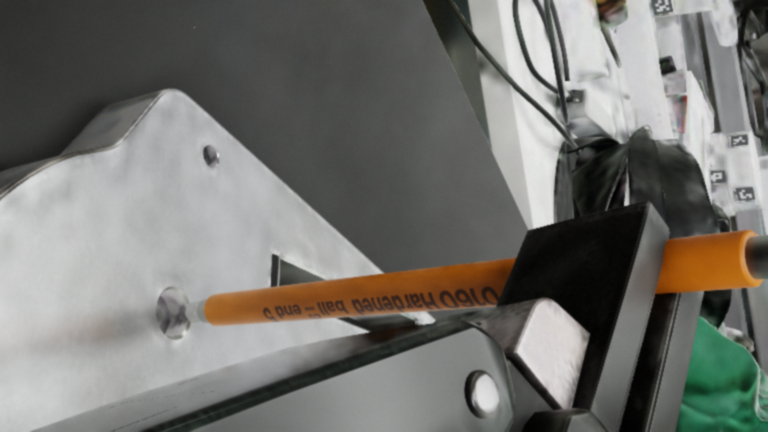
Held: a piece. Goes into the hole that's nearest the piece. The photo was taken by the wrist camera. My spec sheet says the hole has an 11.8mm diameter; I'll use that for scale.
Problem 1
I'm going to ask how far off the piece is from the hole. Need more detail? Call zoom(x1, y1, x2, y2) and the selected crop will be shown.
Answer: zoom(130, 200, 330, 400)
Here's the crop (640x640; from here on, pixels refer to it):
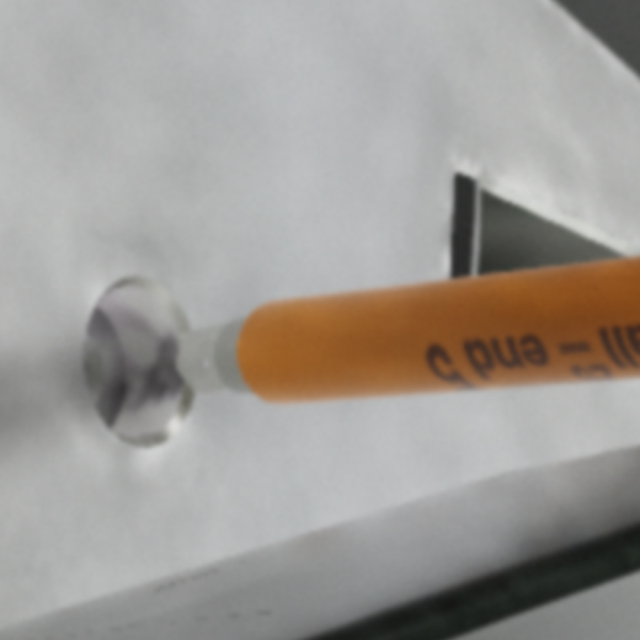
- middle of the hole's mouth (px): (141, 361)
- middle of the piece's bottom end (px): (198, 360)
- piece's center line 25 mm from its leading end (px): (387, 341)
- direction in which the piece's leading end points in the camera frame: [-0.68, 0.13, 0.72]
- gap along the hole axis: 5.0 mm
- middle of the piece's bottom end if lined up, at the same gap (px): (193, 354)
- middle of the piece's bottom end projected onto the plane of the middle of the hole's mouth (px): (147, 367)
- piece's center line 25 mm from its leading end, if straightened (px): (472, 322)

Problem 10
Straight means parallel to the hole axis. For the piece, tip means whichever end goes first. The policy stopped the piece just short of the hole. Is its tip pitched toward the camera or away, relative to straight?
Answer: Its tip is pitched away from the camera.

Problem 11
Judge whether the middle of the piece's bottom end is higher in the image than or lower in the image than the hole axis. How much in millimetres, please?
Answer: lower, 0.5 mm

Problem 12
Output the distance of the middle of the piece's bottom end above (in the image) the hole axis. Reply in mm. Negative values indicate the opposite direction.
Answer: -0.5

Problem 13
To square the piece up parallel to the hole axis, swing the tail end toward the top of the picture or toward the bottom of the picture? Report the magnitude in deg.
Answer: up, 1 deg

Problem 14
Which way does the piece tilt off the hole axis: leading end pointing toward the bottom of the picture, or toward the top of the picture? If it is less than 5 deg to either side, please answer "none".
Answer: none
